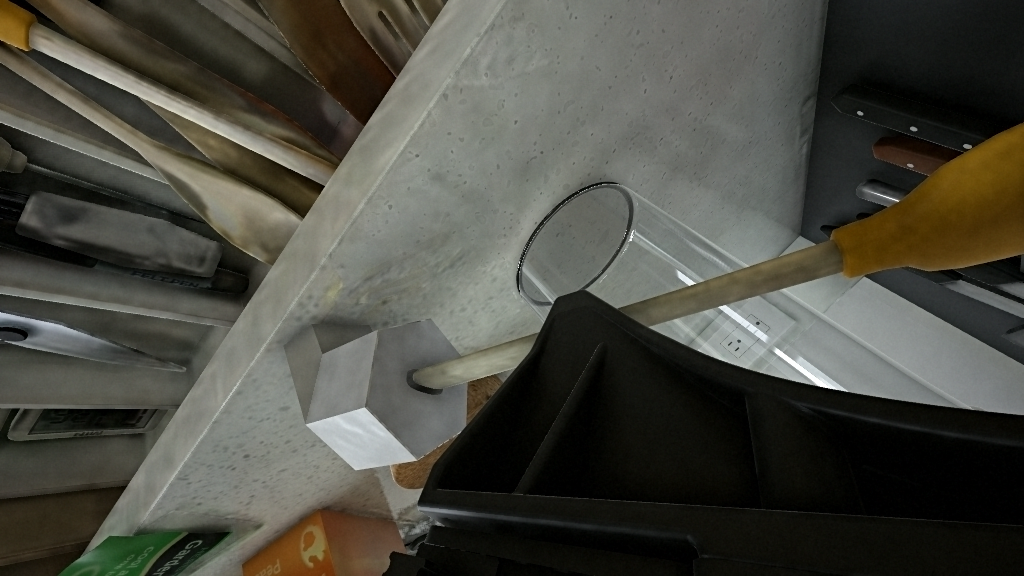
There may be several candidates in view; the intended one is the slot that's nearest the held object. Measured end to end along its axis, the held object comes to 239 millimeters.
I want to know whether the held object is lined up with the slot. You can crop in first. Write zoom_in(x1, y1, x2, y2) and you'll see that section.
zoom_in(330, 270, 510, 450)
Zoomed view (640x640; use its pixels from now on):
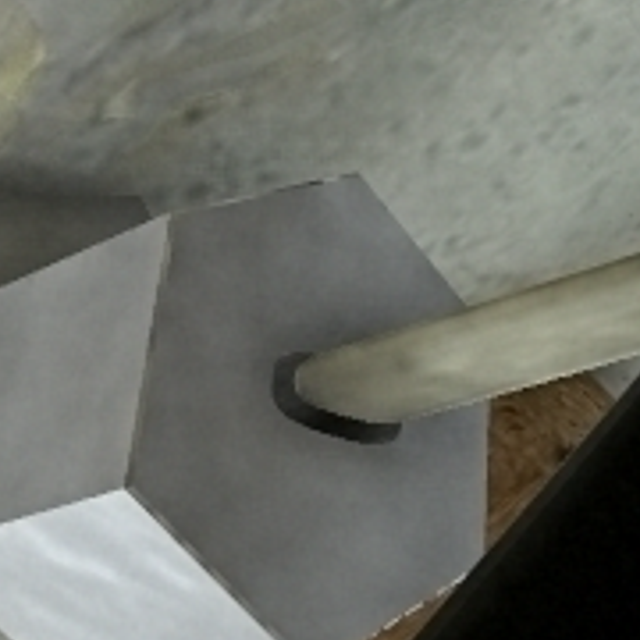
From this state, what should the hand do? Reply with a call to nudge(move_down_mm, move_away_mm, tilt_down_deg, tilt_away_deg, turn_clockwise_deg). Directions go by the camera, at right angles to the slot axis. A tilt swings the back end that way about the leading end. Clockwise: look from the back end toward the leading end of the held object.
nudge(0.4, 0.2, 0, 1, 0)
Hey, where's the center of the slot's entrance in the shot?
(340, 399)
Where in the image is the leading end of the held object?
(339, 396)
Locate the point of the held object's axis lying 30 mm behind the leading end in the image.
(517, 342)
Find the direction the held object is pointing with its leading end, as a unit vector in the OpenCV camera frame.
[-0.79, 0.33, 0.52]
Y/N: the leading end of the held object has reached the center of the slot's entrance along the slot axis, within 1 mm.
Yes
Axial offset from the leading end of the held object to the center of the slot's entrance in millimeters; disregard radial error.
0 mm
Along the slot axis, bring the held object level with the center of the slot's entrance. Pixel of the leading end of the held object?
(338, 396)
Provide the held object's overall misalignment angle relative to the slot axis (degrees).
1.3°
